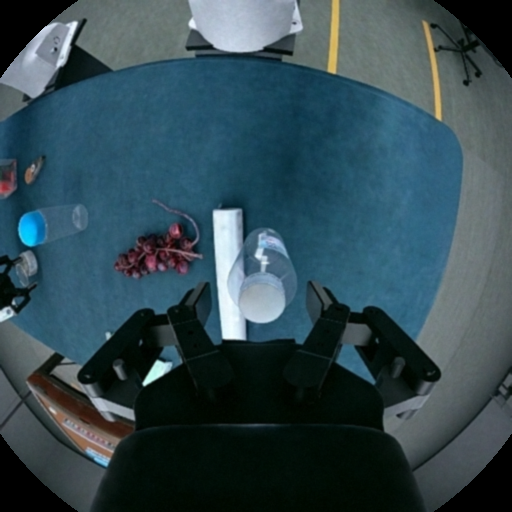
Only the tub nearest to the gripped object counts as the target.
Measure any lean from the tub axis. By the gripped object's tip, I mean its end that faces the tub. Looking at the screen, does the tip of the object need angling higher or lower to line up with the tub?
Lower
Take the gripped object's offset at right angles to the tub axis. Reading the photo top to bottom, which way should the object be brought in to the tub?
Toward the top
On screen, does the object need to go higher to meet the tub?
Yes
